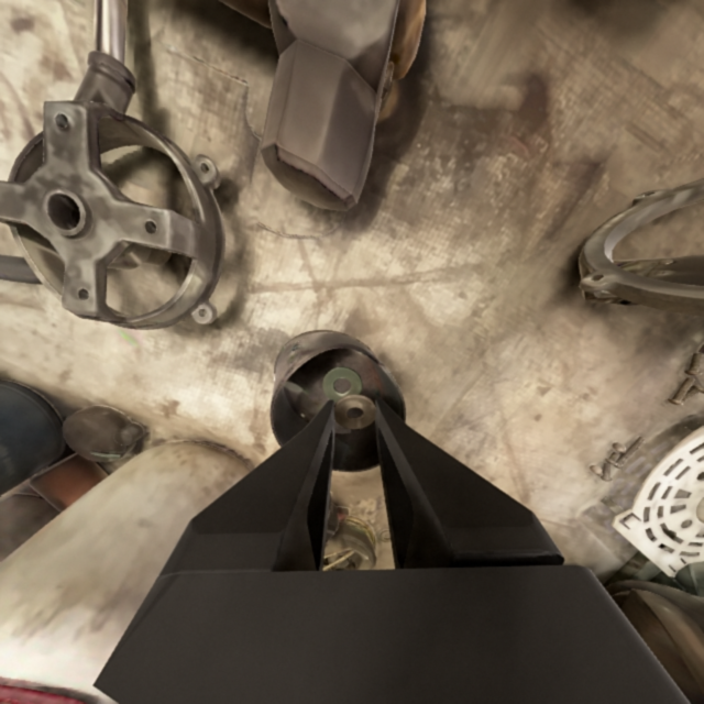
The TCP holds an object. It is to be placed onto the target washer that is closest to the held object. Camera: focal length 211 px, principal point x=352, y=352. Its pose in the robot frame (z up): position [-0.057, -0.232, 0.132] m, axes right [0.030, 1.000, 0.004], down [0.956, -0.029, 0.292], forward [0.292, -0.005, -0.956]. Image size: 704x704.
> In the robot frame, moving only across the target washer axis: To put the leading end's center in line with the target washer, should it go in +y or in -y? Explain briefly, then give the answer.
Move right ≈ -7.8 mm, along [0.06, 1.00, 0.00]
Move away from the camera ≈ -1.8 mm, along [1.00, -0.06, 0.00]
y: -7.8 × 1.0 + -1.8 × -0.06 = -7.7 mm
Answer: -y
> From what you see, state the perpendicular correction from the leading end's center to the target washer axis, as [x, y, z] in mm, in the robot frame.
[-2.2, -7.6, 0.0]
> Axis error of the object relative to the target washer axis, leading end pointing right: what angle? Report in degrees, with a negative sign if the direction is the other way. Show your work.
Leading end at x=354, y=411
10 mm back along its center line: x=355, y=425
If it were straight, that would be at x=355, y=422
The difference has a component of 0.4 px right
At about 2.01 px/mm, that's 0.4 / 2.01 = 0.2 mm
Its rear end leans asin(0.2 / 10) = 1° that way, so its leading end points left
Answer: -1
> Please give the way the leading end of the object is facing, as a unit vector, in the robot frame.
[-0.21, -0.01, -0.98]
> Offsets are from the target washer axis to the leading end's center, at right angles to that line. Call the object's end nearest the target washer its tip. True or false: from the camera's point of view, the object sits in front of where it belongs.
False
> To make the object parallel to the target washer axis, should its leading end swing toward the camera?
No
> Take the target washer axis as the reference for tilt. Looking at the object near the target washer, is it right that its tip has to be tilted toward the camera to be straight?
No
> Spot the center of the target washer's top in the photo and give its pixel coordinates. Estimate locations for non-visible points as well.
x=342, y=386
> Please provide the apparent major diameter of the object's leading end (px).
43 px
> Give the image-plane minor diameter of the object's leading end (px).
32 px
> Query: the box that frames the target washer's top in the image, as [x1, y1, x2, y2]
[322, 367, 362, 403]
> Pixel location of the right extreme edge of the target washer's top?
x=362, y=386
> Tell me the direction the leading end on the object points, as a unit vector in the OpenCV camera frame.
[-0.02, -0.49, 0.87]
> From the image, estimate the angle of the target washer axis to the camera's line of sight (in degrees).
26°
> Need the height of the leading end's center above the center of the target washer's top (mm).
26.4 mm
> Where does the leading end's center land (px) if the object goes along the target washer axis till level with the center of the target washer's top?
x=354, y=388
